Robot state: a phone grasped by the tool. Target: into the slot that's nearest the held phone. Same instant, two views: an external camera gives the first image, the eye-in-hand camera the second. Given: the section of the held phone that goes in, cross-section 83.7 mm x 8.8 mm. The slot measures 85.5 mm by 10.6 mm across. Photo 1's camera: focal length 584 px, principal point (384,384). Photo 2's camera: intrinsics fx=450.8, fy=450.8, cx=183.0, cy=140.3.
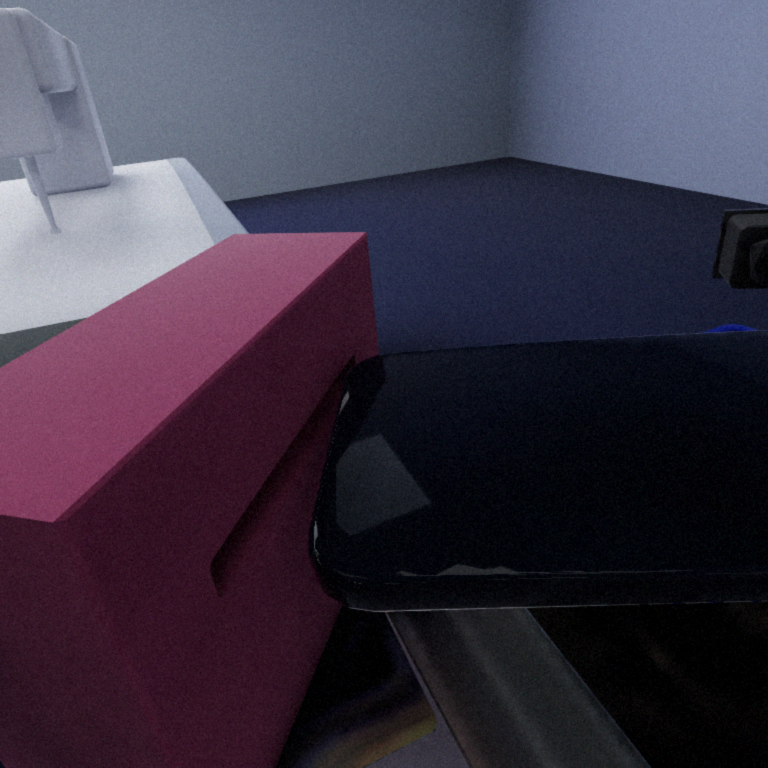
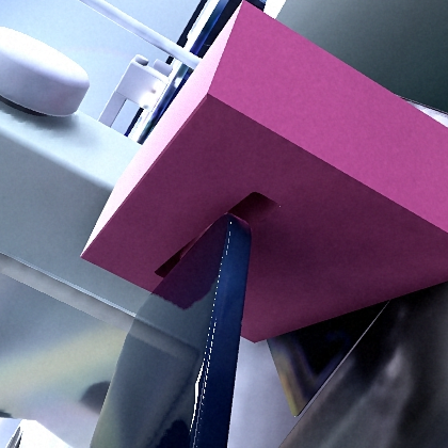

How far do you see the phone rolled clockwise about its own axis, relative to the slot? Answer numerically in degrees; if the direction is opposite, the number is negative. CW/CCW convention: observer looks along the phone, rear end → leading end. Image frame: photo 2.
-1.1
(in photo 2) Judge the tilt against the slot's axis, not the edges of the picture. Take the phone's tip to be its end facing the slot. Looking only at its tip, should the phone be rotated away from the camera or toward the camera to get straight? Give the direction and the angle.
Toward the camera, 11.8°
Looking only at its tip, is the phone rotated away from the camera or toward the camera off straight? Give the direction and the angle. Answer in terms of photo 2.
Away from the camera, 11.8°
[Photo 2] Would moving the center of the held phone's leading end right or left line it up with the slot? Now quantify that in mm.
Right, 4 mm
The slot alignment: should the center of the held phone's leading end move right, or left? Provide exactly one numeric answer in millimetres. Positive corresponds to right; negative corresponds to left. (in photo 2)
4
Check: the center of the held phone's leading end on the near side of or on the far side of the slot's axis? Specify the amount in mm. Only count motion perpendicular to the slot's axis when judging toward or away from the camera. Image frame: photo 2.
Far side, 3 mm
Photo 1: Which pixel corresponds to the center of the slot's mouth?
(302,448)
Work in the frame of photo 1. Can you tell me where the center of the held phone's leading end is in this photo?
(330,452)
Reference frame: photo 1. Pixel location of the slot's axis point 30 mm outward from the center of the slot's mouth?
(421,460)
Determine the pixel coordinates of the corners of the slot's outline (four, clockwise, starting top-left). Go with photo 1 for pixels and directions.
(354,352), (358,382), (220,602), (207,562)
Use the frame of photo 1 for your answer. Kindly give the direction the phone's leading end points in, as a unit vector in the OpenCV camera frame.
[-0.99, 0.06, 0.10]
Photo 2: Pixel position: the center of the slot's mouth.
(205,245)
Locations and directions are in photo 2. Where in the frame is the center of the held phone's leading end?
(185,267)
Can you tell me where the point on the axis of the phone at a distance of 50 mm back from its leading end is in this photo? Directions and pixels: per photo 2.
(151,408)
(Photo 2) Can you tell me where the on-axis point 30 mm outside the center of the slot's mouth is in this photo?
(182,322)
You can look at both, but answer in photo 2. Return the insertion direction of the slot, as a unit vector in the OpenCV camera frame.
[0.28, -0.71, 0.64]
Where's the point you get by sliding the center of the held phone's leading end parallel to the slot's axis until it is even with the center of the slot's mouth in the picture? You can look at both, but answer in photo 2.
(192,245)
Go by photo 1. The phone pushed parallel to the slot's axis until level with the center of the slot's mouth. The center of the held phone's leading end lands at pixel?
(293,448)
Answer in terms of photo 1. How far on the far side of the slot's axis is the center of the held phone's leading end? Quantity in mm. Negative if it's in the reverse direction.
-6
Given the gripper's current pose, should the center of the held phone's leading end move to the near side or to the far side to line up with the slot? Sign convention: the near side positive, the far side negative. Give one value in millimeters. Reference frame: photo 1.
-6
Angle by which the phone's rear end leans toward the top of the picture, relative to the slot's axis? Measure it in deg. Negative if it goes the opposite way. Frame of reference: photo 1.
8.1
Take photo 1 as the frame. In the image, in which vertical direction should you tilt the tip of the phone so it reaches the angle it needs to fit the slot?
Up
